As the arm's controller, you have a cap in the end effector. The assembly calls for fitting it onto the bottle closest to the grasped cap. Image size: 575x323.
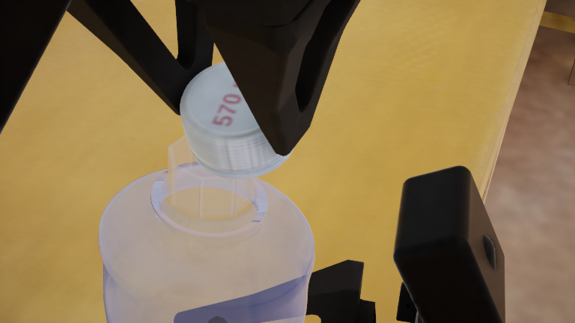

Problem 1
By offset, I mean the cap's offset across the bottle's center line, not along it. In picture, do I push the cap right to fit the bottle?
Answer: No
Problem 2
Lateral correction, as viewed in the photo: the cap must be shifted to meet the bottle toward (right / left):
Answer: Left
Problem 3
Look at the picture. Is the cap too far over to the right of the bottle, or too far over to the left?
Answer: right
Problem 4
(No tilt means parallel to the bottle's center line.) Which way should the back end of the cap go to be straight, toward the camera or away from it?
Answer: Away from the camera, by 15°.
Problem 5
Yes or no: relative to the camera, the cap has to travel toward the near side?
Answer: No
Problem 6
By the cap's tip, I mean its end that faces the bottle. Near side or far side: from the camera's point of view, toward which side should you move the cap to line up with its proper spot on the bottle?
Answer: Far side
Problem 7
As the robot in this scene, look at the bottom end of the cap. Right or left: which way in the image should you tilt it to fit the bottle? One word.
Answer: left
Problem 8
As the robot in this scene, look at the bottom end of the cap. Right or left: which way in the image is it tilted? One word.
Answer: right
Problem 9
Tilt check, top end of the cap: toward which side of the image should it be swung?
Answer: Right
